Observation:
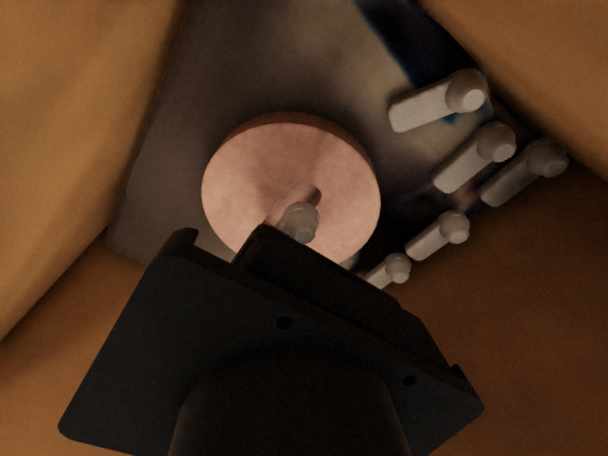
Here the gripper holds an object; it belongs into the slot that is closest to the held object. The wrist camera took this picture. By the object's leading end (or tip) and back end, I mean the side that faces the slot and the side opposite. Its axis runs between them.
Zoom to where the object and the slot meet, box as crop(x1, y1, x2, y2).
crop(220, 150, 370, 300)
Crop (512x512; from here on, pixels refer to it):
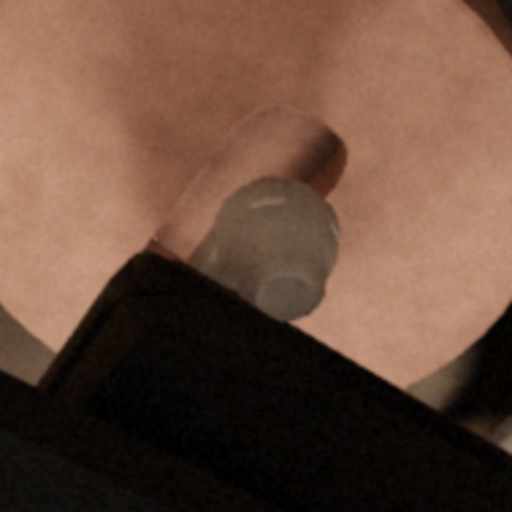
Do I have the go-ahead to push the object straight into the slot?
No. Swing the object's back end 10.1 deg left, pivoting on its leading end. Then guide it straight in.
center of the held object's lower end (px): (226, 278)
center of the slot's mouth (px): (239, 211)
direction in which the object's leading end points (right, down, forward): [-0.11, -0.64, 0.76]
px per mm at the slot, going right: 5.5
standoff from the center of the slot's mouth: 19 mm
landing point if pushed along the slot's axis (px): (238, 211)
